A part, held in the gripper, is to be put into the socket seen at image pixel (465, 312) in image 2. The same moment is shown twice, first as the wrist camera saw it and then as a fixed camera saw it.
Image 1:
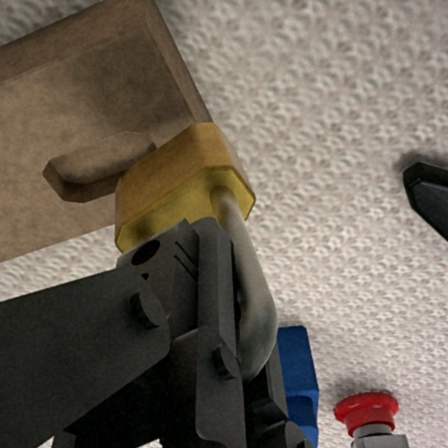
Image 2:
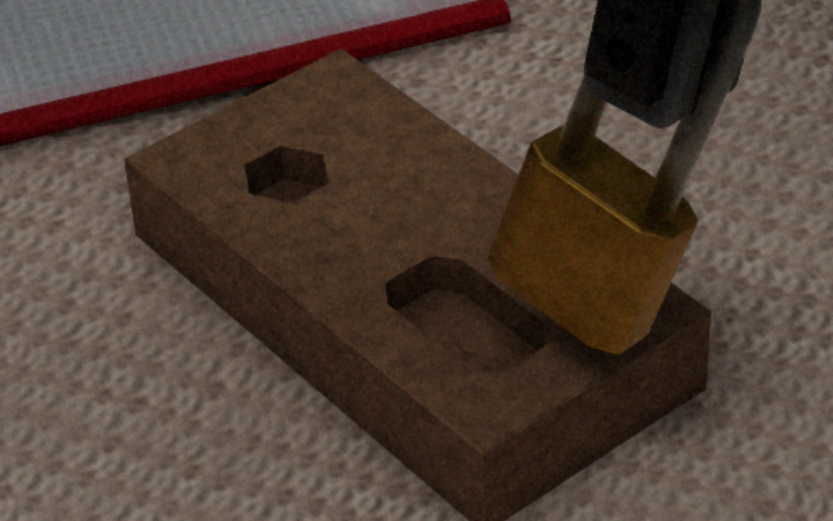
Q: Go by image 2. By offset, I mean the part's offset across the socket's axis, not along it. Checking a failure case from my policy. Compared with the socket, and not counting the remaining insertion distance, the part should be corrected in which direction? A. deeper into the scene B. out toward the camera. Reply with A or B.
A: A

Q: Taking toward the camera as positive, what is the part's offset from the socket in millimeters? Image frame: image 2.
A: 17 mm

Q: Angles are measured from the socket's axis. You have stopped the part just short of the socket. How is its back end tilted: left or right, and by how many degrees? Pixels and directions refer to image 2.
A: Right, 17°

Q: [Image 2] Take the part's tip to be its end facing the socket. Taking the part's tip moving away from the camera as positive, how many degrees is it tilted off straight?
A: -3°

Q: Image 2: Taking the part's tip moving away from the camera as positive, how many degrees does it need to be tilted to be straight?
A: 3°

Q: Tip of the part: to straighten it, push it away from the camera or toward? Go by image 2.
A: Away

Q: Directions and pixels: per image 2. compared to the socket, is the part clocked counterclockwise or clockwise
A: counterclockwise

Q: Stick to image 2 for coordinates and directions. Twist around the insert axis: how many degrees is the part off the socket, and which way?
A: 11°, counterclockwise

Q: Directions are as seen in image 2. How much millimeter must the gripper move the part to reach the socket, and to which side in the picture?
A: 21 mm to the left

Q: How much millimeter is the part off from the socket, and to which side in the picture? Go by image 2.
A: 21 mm to the right

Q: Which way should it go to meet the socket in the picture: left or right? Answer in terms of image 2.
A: Left
